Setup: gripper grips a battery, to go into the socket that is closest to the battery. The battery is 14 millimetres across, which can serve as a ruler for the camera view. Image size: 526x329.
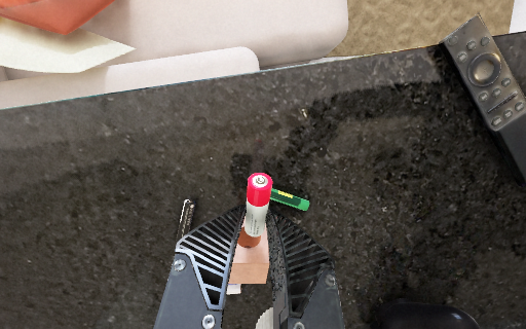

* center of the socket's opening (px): (248, 236)
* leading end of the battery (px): (254, 228)
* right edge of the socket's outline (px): (260, 237)
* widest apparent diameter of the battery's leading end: 20 px
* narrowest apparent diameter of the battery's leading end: 17 px
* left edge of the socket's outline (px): (235, 235)
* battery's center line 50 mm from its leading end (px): (260, 179)
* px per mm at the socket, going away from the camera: 1.1
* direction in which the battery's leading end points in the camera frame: [-0.09, 0.73, 0.68]
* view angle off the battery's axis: 32 degrees
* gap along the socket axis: 19.4 mm
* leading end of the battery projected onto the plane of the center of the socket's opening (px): (253, 243)
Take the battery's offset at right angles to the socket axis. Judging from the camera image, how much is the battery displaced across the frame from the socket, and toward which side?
4.1 mm toward the right
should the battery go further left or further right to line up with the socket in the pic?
further left
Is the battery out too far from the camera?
No
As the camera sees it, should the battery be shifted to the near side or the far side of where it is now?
the far side
